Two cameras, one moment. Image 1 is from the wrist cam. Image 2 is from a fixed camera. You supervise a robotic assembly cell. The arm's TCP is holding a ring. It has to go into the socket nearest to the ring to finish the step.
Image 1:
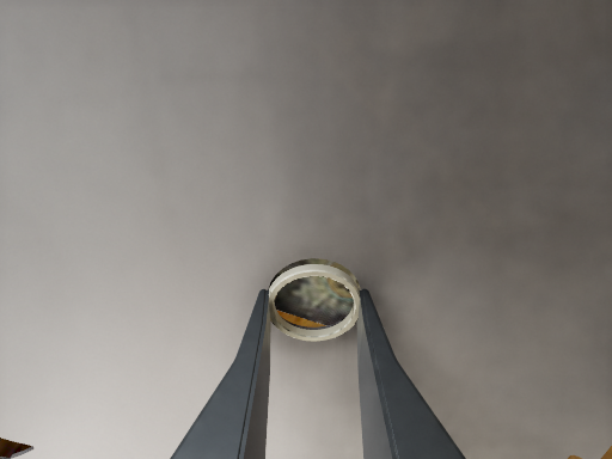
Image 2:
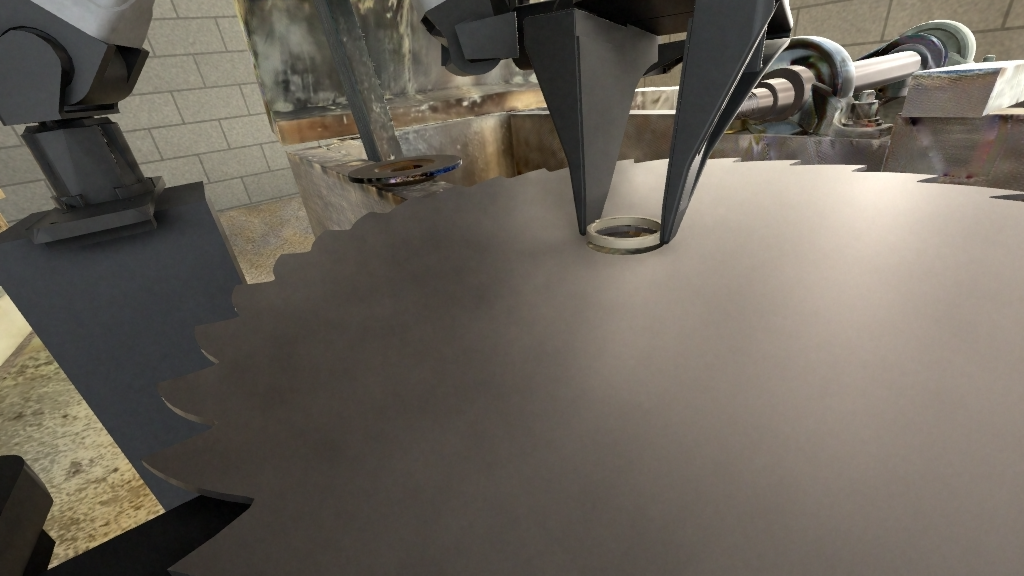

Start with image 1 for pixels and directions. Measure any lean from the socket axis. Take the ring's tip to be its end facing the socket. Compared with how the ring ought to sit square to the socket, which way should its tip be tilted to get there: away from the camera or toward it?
Away from the camera
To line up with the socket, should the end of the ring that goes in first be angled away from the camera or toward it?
away
